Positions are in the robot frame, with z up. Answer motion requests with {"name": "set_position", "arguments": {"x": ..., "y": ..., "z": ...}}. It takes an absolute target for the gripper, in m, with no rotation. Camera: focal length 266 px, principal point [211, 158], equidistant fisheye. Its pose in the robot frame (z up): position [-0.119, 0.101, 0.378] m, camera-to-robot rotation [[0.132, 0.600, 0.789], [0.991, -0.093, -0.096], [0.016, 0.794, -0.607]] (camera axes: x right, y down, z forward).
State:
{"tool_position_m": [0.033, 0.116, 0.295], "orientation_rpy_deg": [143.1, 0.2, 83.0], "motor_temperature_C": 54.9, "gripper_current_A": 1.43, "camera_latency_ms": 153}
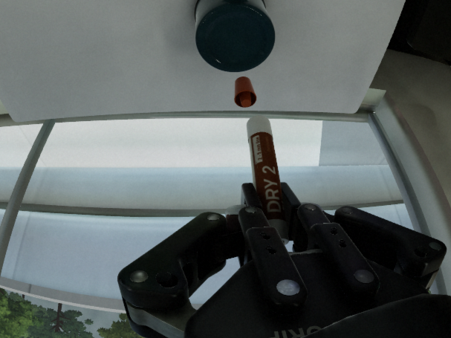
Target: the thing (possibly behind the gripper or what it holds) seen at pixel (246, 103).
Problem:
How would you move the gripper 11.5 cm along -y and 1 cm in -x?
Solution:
{"name": "set_position", "arguments": {"x": 0.023, "y": 0.001, "z": 0.295}}
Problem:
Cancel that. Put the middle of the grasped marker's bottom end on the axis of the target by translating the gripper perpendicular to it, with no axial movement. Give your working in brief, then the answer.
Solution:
Now at [0.033, 0.116, 0.295]
Move by [0.005, -0.006, 0.000]
x: 0.033 + 0.005 = 0.038
y: 0.116 - 0.006 = 0.110
z: 0.295 + 0.000 = 0.295
Final answer: {"name": "set_position", "arguments": {"x": 0.038, "y": 0.110, "z": 0.295}}
